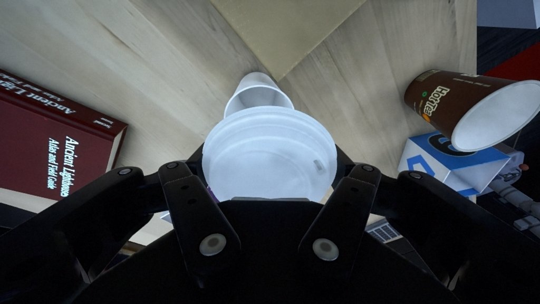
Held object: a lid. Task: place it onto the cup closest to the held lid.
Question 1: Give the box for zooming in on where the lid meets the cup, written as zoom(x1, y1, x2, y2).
zoom(120, 0, 340, 220)
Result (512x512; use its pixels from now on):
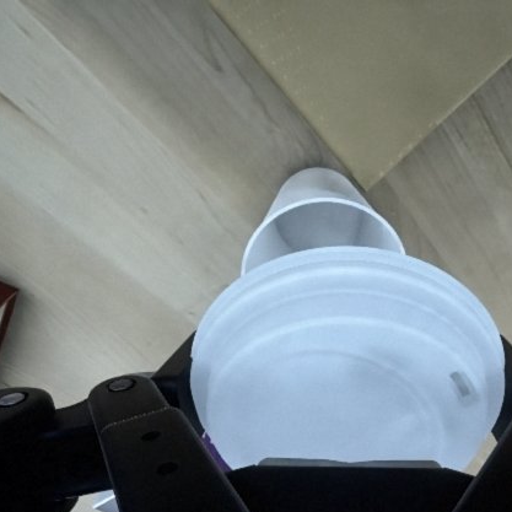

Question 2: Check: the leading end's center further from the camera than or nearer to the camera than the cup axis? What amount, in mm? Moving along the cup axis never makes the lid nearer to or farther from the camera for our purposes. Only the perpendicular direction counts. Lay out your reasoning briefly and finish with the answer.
Leading end at [347, 391], cup at [326, 282]
Gap along the axis ≈ 88.3 mm
Pushed straight on, it lands at [329, 254]
Its miss has a component of 26.9 px nearer to the camera
Scale that way ≈ 2.03 px/mm
Offset = 26.9 / 2.03 = 13.3 mm
=> 13.3 mm nearer

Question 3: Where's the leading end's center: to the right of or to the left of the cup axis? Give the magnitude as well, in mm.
2.9 mm right

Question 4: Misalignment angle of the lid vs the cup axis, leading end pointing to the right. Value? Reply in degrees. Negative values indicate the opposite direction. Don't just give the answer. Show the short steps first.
Leading end at [347, 391]
10 mm back along its center line: [347, 418]
If it were straight, that would be at [351, 418]
The difference has a component of 3.9 px to the left
At about 3.96 px/mm, that's 3.9 / 3.96 = 1.0 mm
Its back end leans asin(1.0 / 10) = 6° that way, so its leading end points to the right
=> 6

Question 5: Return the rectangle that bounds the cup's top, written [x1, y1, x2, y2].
[240, 197, 408, 347]

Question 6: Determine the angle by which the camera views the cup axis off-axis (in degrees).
28

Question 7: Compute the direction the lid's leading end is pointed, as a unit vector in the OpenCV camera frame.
[0.01, -0.61, 0.79]

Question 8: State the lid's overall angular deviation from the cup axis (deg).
6
